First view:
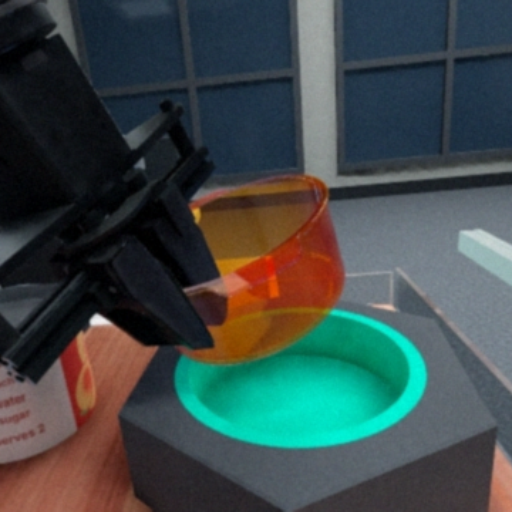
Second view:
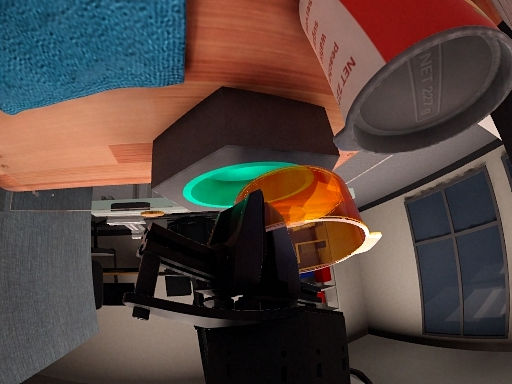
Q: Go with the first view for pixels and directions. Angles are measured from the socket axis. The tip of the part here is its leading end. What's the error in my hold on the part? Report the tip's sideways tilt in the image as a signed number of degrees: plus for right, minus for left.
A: 17°

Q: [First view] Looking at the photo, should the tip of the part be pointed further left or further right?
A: It should be pointed further left.

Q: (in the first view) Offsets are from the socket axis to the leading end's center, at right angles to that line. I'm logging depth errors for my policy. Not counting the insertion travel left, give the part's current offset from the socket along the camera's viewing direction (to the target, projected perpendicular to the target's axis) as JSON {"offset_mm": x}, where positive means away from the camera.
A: {"offset_mm": 24.2}

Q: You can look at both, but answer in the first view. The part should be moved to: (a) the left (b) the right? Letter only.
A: b

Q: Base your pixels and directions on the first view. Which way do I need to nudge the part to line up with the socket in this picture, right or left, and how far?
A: Right, 13.4 mm

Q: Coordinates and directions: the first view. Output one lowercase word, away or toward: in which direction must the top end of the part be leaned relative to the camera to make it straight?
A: away

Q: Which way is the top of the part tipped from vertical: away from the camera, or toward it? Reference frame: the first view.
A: toward

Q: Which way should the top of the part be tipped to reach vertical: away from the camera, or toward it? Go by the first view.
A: away
